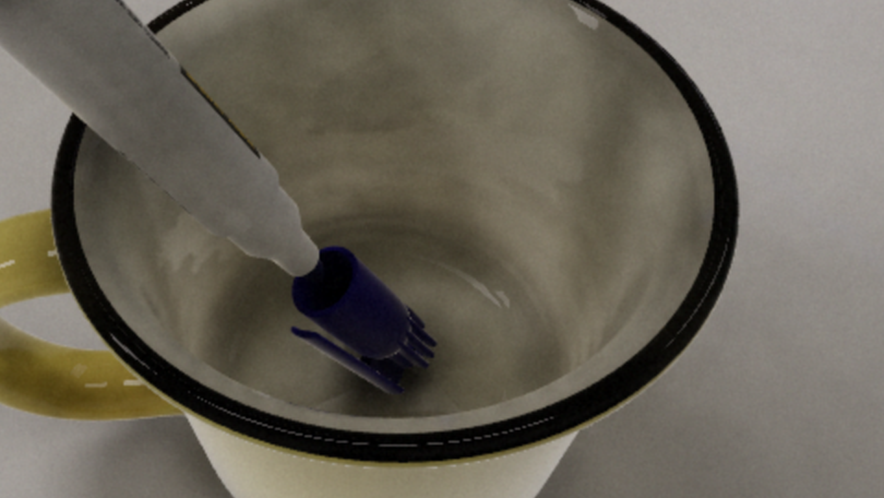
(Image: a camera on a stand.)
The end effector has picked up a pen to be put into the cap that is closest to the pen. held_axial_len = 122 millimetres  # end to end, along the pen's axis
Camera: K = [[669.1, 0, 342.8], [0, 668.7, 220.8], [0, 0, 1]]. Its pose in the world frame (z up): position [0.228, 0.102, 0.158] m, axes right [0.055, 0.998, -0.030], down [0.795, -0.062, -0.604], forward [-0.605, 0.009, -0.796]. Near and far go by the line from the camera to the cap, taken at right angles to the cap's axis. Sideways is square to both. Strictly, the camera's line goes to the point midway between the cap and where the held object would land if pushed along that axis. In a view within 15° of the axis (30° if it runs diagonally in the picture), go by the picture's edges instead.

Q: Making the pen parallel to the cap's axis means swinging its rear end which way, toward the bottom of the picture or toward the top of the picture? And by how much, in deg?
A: 4° down
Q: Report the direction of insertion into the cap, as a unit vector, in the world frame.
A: [0.00, 0.49, -0.87]
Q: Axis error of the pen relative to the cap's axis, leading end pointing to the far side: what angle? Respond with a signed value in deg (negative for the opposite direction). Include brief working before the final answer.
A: Leading end at (321, 278)
50 mm back along its center line: (155, 114)
If it were straight, that would be at (136, 127)
The difference has a component of 5.5 px to the near side
At about 3.29 px/mm, that's 5.5 / 3.29 = 1.7 mm
Its rear end leans asin(1.7 / 50) = 2° that way, so its leading end points to the far side
=> 2
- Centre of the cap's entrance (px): (323, 280)
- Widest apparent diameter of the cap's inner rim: 67 px
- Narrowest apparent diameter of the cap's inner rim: 48 px
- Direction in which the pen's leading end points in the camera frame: [0.45, 0.53, 0.72]
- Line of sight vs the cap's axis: 43°
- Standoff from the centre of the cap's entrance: 0.8 mm
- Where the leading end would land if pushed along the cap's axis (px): (323, 280)
